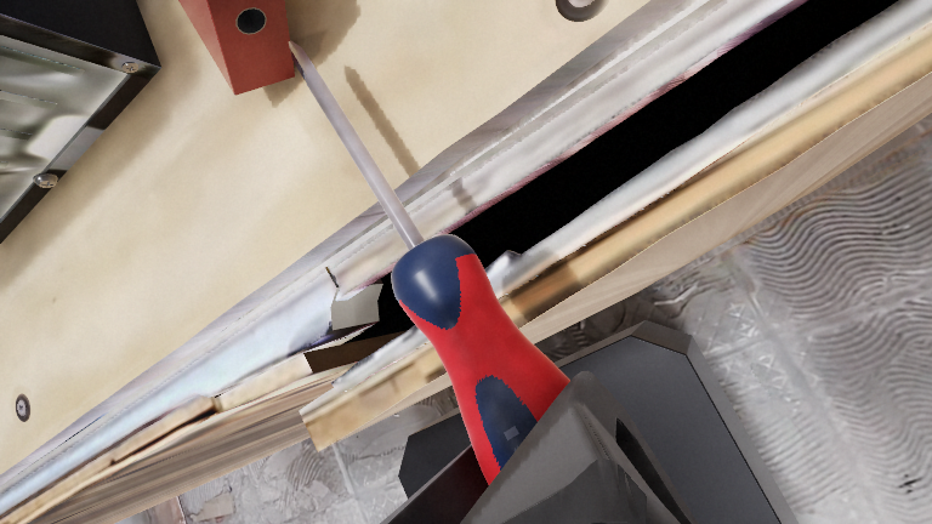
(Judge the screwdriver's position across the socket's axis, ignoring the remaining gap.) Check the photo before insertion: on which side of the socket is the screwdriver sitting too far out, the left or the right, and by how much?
The right, 5.8 mm
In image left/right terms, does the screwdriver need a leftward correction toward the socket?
Yes
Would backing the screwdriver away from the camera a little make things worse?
Yes
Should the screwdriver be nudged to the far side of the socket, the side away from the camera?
No
